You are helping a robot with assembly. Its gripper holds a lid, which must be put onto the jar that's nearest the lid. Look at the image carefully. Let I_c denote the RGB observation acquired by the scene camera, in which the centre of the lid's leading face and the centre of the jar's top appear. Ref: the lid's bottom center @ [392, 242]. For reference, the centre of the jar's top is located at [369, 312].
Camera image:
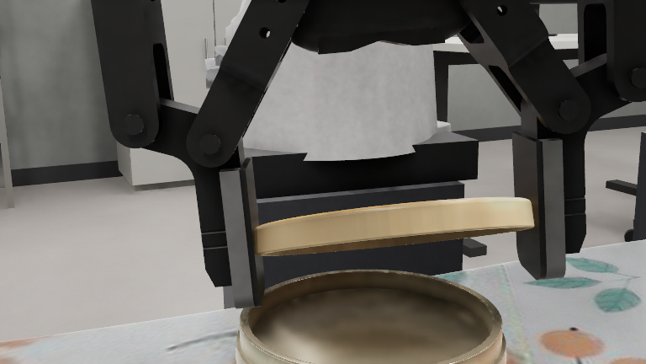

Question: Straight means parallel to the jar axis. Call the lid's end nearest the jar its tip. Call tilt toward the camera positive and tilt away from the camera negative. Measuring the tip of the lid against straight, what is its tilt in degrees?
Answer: +19°
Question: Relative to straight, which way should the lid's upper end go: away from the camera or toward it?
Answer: Its upper end should go toward the camera.
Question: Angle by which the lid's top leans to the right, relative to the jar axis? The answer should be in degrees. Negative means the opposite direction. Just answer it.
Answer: -6
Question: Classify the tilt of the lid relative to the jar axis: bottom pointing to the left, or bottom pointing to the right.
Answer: Right
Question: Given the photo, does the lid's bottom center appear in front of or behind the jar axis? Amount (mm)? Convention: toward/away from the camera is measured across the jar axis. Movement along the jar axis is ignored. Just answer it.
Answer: 1.3 mm behind
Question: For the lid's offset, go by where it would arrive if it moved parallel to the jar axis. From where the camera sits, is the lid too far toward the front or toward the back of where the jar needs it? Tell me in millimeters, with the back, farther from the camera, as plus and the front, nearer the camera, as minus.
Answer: +1.3 mm
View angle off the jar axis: 67 degrees
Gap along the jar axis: 19.8 mm
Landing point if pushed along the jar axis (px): [392, 310]
